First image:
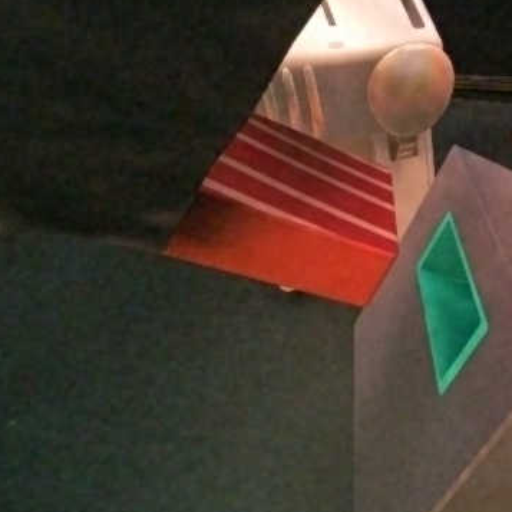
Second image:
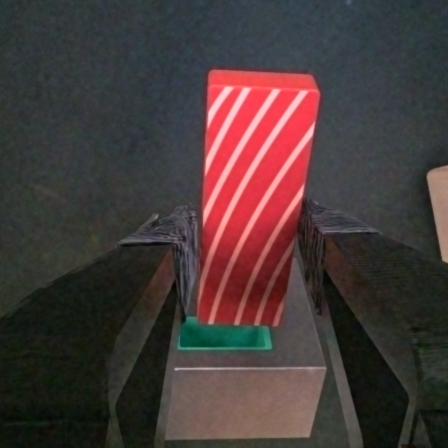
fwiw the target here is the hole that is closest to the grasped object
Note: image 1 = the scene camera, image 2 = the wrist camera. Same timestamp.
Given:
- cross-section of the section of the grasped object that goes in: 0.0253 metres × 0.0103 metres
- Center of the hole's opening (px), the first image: (445, 291)
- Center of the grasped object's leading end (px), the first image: (382, 231)
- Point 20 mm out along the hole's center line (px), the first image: (327, 255)
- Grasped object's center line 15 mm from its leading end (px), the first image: (285, 198)
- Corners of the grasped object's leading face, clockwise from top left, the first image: (392, 168), (401, 257), (369, 311), (368, 213)
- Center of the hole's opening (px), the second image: (221, 332)
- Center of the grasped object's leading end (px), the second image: (238, 313)
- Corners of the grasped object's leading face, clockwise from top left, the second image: (197, 300), (277, 303), (281, 327), (196, 325)
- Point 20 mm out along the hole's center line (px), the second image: (225, 286)
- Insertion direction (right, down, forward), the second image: [-0.07, 0.83, 0.55]
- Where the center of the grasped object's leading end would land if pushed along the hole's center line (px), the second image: (235, 343)
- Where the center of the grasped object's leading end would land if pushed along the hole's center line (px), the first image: (453, 256)
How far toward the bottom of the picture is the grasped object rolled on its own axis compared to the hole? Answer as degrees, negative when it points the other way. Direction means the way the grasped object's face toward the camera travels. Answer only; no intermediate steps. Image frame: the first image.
2
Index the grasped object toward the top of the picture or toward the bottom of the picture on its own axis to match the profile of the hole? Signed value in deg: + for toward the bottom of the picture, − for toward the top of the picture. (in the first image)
-2
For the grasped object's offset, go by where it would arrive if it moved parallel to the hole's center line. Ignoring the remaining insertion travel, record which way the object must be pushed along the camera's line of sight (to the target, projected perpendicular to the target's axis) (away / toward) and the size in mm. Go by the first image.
Toward, 1 mm
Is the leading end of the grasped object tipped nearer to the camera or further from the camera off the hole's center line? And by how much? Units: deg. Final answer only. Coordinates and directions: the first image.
0°
